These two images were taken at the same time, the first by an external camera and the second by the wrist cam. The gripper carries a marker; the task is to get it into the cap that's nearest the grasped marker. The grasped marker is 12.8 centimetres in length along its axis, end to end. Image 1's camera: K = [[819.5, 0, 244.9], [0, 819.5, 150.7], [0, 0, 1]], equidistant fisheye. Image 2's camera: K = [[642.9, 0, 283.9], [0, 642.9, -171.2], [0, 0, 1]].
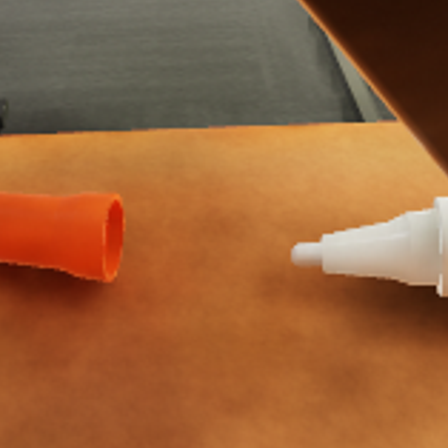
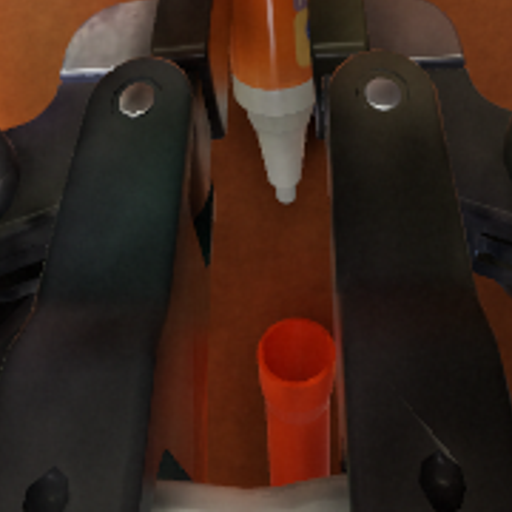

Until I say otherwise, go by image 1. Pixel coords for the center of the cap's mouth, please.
(113, 237)

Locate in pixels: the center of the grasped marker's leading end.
(292, 255)

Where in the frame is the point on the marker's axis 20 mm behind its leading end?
(414, 248)

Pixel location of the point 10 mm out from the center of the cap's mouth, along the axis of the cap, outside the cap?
(172, 242)

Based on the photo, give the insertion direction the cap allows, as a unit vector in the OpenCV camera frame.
[-0.99, -0.07, 0.09]

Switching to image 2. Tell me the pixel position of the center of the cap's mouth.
(296, 350)

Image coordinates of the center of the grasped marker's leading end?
(286, 198)

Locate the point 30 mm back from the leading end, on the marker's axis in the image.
(276, 56)

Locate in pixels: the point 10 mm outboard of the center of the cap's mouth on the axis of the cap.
(294, 301)

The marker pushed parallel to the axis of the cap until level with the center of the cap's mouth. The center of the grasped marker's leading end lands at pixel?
(291, 343)

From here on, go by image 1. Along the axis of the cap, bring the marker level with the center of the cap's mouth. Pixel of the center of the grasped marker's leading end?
(116, 241)

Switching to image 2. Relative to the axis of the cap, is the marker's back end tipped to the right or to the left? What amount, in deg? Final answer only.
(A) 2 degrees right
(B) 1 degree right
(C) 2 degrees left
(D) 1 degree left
C

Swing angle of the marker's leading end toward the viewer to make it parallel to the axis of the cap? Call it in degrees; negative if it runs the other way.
8
